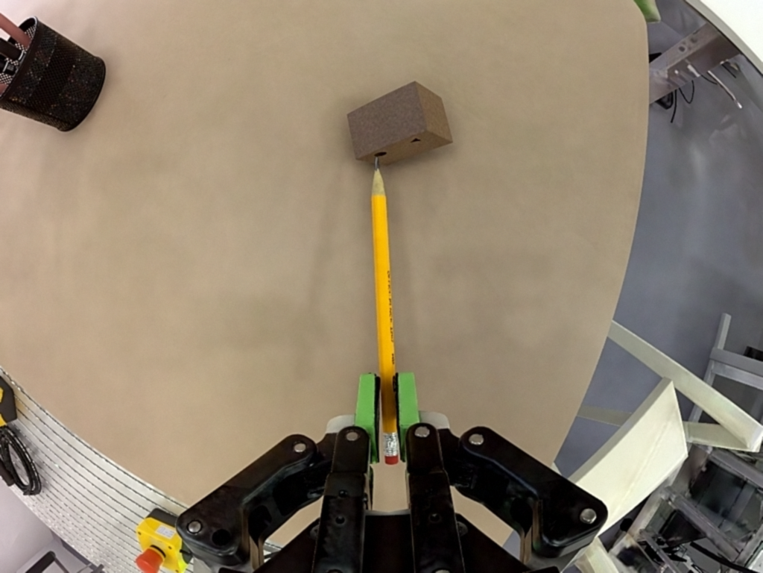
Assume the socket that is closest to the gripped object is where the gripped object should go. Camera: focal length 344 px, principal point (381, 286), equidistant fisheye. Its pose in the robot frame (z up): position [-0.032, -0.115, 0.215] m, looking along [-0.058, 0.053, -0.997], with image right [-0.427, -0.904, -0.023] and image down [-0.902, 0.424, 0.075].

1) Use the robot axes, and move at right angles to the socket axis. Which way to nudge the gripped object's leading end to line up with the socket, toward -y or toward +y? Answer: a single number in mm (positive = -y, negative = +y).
2.3
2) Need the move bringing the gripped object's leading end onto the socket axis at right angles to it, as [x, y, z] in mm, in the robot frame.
[-0.6, -2.3, -0.2]
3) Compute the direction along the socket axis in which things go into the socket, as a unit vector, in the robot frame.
[0.97, -0.25, 0.00]
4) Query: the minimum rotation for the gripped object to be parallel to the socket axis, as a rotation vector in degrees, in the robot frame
[-4, -14, 8]
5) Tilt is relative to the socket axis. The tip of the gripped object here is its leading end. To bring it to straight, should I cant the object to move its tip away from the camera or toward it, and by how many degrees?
Tip toward the camera, 15°
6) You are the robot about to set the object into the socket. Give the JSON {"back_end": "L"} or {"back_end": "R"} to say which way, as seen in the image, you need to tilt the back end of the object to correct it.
{"back_end": "R"}
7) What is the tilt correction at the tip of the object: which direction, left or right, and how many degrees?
Left, 7°
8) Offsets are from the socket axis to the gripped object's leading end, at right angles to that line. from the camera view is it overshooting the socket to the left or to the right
to the left
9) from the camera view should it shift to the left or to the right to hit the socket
to the right
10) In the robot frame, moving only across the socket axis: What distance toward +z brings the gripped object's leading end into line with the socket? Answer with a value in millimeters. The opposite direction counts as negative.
-0.2
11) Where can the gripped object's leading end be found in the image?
(376, 156)
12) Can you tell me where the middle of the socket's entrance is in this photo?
(380, 154)
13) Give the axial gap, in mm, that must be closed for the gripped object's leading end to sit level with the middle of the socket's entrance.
0.9 mm
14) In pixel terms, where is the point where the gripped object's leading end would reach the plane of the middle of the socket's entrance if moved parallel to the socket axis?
(376, 154)
